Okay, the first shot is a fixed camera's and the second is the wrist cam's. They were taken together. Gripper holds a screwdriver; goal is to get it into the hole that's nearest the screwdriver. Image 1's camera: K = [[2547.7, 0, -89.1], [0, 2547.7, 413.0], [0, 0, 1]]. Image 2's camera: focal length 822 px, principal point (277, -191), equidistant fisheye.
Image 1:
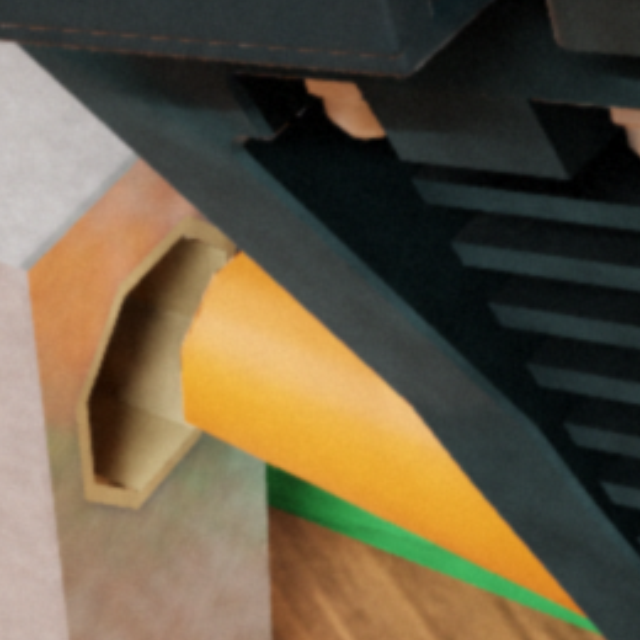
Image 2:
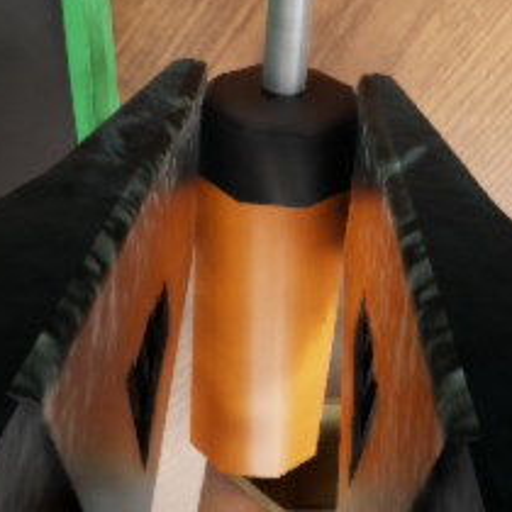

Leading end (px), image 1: (237, 326)
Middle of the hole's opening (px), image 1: (161, 365)
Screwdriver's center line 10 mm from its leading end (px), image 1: (334, 371)
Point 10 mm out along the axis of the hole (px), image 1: (266, 403)
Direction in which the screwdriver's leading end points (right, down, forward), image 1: [-0.75, -0.39, 0.54]
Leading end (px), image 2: (254, 436)
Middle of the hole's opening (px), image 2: (317, 454)
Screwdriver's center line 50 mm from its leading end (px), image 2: (277, 166)
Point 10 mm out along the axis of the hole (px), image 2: (317, 413)
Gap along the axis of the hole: 1.7 mm
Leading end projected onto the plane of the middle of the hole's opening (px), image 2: (254, 442)
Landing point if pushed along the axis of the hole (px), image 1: (220, 320)
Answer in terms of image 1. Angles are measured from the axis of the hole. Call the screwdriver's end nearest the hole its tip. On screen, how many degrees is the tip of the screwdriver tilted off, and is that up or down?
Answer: 5°, up
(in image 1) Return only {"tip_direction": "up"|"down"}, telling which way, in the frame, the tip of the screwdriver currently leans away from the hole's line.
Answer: {"tip_direction": "up"}
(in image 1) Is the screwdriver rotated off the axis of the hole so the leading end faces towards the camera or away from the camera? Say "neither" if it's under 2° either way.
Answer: Away
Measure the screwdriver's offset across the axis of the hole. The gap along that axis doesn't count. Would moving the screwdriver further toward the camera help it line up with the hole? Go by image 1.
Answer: Yes
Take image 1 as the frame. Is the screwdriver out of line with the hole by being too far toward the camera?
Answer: No
